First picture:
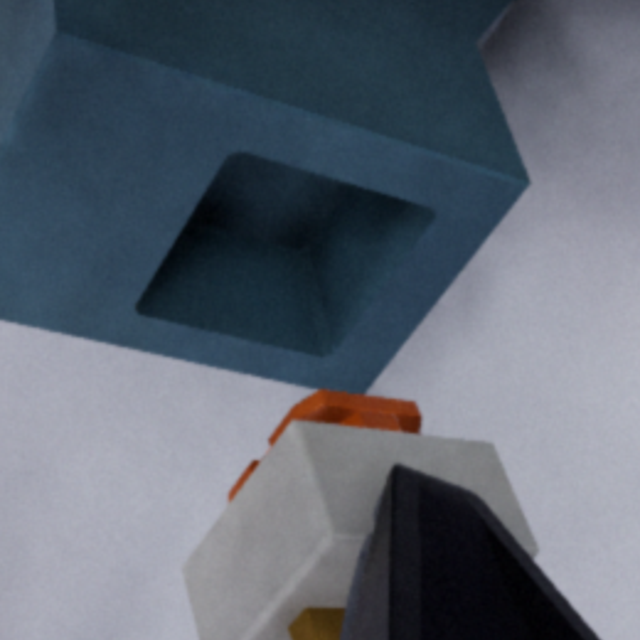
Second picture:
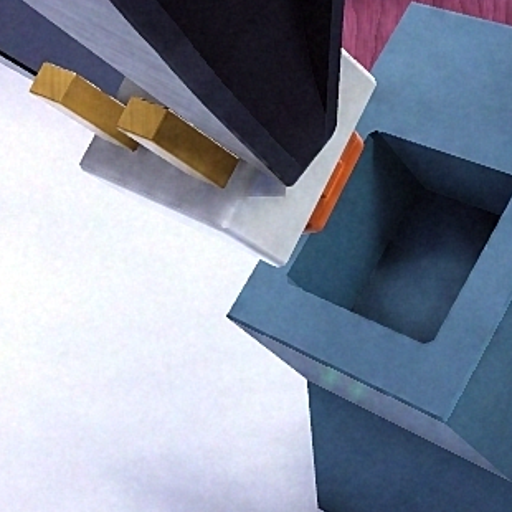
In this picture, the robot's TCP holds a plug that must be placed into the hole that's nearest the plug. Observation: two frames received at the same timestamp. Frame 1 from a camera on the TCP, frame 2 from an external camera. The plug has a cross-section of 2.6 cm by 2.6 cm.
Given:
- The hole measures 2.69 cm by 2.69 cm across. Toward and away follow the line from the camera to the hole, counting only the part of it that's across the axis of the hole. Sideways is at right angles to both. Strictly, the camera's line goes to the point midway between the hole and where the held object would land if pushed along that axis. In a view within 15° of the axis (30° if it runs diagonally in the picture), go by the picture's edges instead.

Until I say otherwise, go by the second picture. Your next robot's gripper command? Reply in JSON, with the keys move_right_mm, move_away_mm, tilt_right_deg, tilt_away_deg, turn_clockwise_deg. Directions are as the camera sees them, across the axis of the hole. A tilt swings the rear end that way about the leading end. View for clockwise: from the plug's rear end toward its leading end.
{"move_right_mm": 5.4, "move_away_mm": -4.1, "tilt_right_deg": 6, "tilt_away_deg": 3, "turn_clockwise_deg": 0}
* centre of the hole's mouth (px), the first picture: (284, 262)
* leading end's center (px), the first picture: (320, 453)
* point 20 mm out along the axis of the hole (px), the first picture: (312, 394)
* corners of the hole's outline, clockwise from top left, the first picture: (231, 148), (440, 210), (329, 359), (130, 312)
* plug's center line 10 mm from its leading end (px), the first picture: (345, 529)
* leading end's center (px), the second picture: (282, 164)
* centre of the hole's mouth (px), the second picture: (399, 231)
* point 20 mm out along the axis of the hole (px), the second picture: (339, 164)
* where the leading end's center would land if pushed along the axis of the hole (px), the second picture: (355, 239)
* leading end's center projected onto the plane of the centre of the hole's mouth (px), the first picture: (288, 301)
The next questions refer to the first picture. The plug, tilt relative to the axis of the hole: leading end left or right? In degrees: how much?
5.8° left
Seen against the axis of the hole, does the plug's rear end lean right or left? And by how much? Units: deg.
5.8° right
